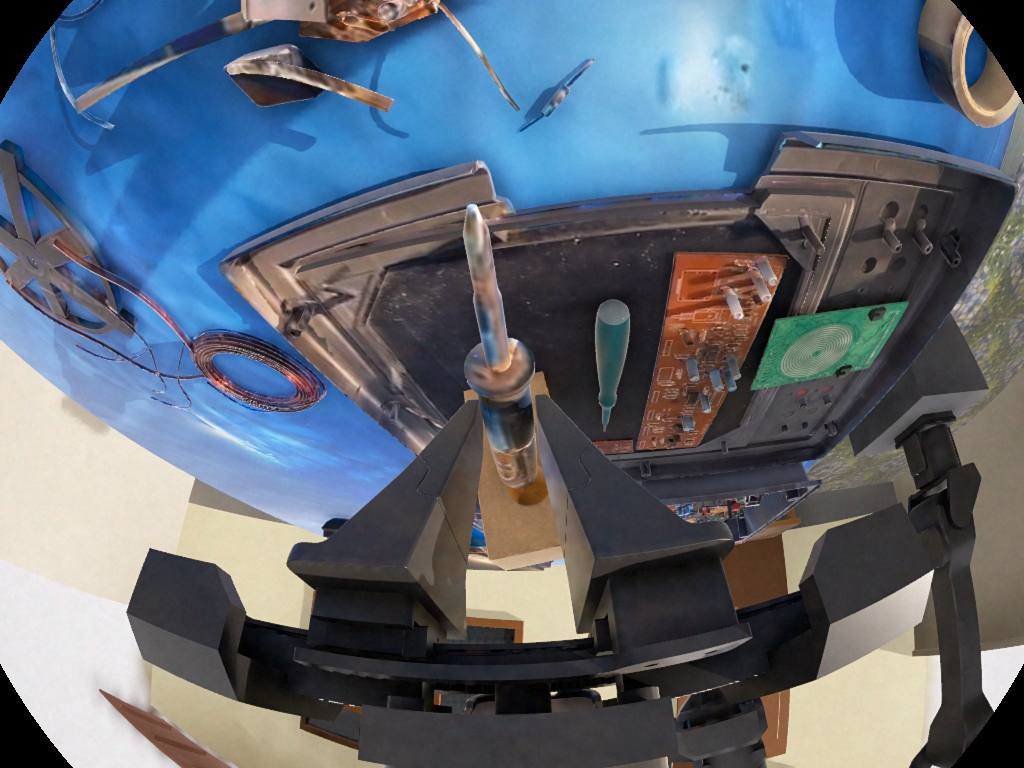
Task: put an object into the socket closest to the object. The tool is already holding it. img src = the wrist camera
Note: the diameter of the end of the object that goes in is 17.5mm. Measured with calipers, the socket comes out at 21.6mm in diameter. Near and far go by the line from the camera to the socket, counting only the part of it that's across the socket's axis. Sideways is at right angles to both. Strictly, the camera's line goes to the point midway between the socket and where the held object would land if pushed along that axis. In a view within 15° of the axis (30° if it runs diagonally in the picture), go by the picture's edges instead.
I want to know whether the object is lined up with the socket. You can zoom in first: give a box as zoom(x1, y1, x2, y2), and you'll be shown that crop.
zoom(440, 390, 590, 540)
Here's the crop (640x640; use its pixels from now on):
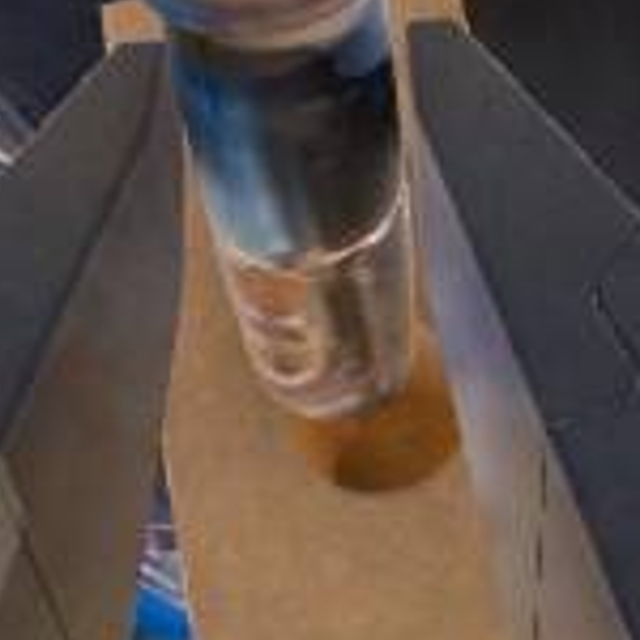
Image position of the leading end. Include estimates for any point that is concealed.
(334, 349)
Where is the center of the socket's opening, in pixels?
(378, 403)
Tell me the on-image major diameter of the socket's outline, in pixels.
189 px
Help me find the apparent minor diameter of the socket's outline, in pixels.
174 px
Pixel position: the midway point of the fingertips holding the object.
(311, 58)
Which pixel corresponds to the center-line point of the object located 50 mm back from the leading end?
(292, 119)
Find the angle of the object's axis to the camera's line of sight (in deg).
22 degrees
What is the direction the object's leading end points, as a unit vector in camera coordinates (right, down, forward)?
[0.08, 0.56, 0.83]
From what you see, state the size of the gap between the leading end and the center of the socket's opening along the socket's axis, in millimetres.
19.1 mm
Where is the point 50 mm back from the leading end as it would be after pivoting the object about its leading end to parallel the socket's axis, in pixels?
(228, 133)
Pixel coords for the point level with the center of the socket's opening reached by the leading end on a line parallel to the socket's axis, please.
(362, 405)
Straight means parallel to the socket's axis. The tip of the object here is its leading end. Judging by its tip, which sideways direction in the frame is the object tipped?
Left
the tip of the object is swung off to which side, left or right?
left
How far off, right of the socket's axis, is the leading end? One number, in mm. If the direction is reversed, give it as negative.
-1.8
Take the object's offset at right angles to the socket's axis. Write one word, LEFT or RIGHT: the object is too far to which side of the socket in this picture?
LEFT
